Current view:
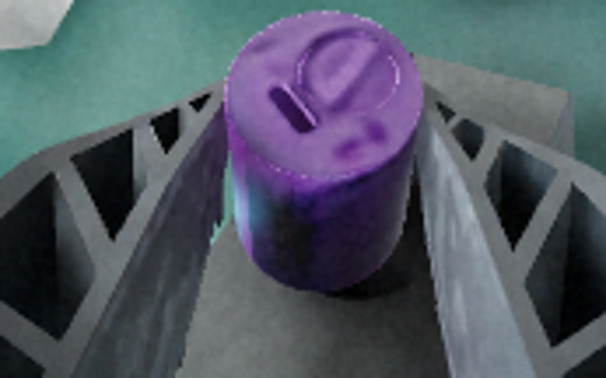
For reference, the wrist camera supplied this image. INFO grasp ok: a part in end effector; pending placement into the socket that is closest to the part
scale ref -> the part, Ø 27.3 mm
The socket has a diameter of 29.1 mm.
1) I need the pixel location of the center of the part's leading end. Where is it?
(321,202)
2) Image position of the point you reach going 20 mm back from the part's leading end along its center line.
(323,128)
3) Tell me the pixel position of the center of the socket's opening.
(365,212)
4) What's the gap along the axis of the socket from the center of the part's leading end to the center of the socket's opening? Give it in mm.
3.9 mm
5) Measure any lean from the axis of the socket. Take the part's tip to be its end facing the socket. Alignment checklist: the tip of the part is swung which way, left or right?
left
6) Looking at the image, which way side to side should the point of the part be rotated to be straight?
Right
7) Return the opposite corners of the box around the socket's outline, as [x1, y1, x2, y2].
[277, 141, 453, 300]
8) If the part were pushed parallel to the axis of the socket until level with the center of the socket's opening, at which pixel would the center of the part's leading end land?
(325,218)
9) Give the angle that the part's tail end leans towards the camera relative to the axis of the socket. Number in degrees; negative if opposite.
12.4
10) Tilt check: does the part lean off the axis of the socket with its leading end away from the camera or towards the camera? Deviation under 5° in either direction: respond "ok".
Away
